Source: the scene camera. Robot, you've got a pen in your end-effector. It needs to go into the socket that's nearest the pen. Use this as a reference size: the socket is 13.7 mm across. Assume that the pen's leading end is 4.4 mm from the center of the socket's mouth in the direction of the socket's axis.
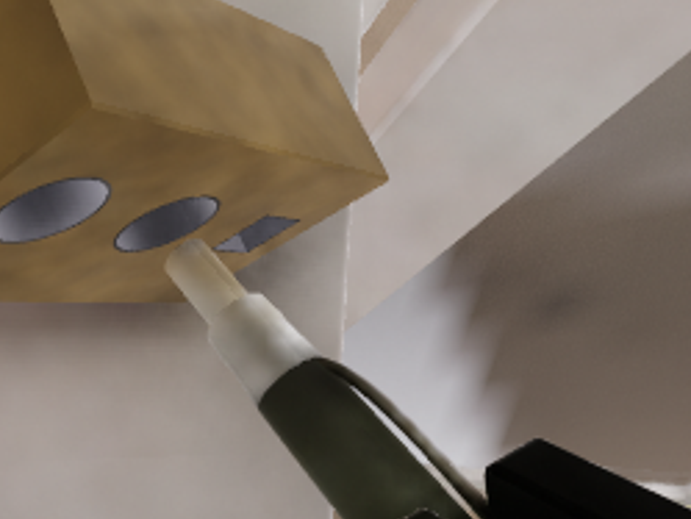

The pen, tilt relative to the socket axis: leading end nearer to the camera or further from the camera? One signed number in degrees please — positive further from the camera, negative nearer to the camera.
+13
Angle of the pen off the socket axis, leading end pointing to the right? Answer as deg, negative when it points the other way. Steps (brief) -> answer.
Leading end at x=183, y=254
30 mm back along its center line: x=336, y=437
If it were straight, that would be at x=279, y=480
The difference has a component of 68.0 px to the right
At about 8.83 px/mm, that's 68.0 / 8.83 = 7.7 mm
Its tail end leans asin(7.7 / 30) = 15° that way, so its leading end points to the left
So: -15
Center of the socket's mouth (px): x=167, y=225
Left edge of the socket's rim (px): x=117, y=245
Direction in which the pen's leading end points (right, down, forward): [-0.51, -0.67, 0.54]
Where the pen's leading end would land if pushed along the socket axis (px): x=170, y=224
